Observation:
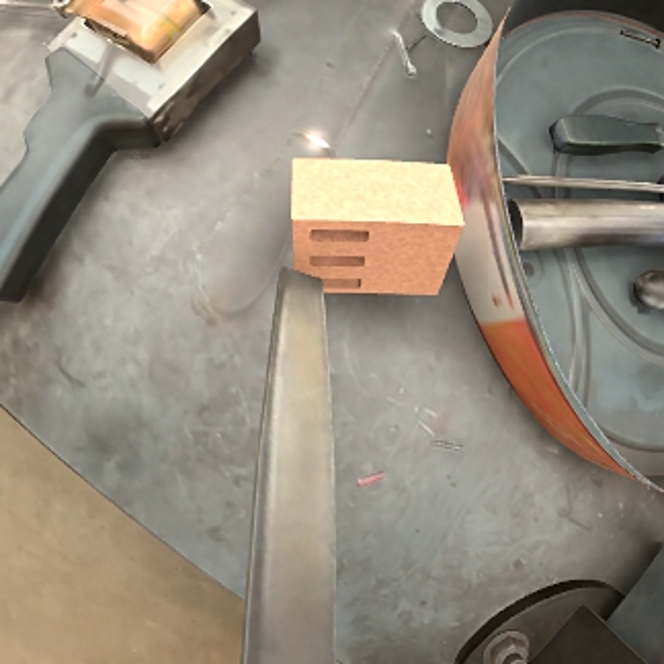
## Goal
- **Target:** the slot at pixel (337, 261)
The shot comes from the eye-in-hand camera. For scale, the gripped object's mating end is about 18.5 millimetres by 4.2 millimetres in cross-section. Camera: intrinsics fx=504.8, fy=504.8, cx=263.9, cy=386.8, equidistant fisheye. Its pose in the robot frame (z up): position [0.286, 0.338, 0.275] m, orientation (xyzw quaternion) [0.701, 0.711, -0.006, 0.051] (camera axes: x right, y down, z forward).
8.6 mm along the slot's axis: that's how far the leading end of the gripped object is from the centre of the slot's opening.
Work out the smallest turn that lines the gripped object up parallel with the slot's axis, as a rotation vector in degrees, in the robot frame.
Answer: [0, 15, 0]
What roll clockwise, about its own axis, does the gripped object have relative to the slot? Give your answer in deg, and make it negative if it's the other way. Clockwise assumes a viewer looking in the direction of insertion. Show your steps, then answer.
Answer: Across its leading end, its midline runs from (279, 269) to (321, 282)
Matched to the slot, that would run from (278, 276) to (322, 276)
So it's rolled about 21° clockwise
Answer: 21
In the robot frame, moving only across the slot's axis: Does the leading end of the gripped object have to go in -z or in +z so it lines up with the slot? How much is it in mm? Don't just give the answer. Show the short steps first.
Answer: Move right ≈ 14.2 mm, along [-0.01, 1.00, 0.03]
Move away from the camera ≈ 2.1 mm, along [0.45, 0.03, -0.89]
z: 14.2 × 0.03 + 2.1 × -0.89 = -1.4 mm
Answer: -z, 1.4 mm
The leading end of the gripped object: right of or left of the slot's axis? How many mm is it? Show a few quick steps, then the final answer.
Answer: Leading end at (300, 276), slot at (337, 261)
Gap along the axis ≈ 8.6 mm
Pushed straight in, it lands at (300, 258)
Its miss has a component of 36.6 px left
Scale that way ≈ 2.57 px/mm
Offset = 36.6 / 2.57 = 14.2 mm
Answer: left, 14.2 mm
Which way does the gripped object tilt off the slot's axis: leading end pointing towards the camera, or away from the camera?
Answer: away
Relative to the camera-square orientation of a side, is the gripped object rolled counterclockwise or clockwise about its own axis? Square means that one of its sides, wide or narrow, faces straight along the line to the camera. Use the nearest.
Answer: clockwise
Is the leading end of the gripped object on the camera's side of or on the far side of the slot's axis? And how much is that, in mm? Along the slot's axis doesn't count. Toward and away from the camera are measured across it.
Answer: camera's side, 2.1 mm
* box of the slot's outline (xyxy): [310, 255, 365, 267]
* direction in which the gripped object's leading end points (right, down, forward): [0.06, -0.78, 0.62]
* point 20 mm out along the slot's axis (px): (338, 304)
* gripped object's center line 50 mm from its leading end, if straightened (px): (298, 399)
